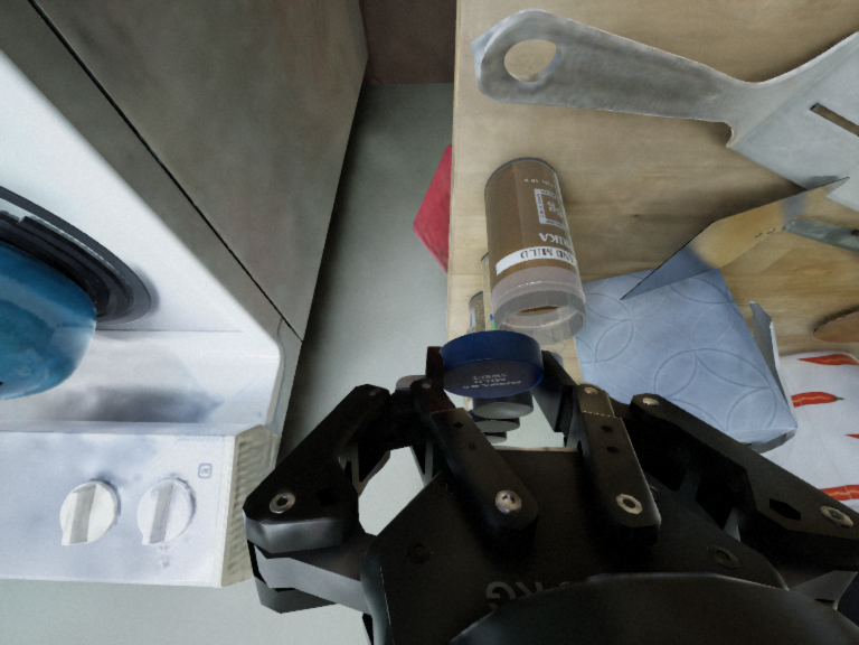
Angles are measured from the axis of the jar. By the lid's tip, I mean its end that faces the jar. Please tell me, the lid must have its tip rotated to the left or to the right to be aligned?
To the right.
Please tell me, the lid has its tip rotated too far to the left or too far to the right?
Too far to the left.
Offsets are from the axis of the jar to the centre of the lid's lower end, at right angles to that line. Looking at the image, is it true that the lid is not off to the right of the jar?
Yes
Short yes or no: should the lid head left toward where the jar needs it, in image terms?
No
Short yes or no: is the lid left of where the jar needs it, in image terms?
Yes
